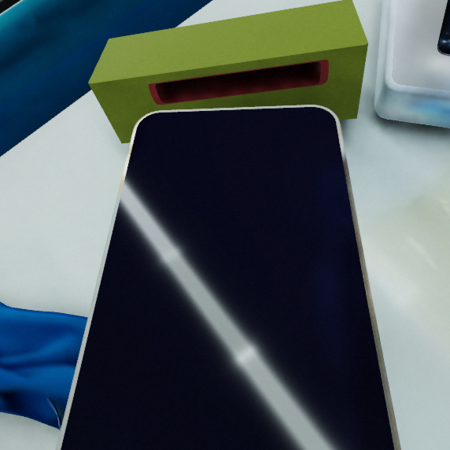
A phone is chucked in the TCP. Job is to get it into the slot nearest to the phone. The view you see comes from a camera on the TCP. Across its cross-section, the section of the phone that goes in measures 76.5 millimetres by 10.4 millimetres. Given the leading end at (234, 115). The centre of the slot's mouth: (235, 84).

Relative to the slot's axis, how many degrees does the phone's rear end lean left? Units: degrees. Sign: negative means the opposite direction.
0

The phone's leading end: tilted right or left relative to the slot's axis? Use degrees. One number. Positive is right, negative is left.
0

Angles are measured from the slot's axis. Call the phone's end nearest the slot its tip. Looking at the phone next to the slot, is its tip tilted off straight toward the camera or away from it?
Its tip is tilted off toward the camera.
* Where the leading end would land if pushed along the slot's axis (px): (237, 64)

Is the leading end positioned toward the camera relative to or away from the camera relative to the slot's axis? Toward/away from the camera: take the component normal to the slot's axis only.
Toward

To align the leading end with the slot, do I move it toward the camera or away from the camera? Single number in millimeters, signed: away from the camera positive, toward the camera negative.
+10
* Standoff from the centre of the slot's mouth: 35 mm

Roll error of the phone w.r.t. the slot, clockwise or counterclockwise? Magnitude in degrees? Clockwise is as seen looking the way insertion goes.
Clockwise, 6°

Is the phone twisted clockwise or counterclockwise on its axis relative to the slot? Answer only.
Clockwise
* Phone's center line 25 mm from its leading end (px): (233, 166)
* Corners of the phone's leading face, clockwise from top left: (148, 109), (324, 102), (320, 121), (154, 127)
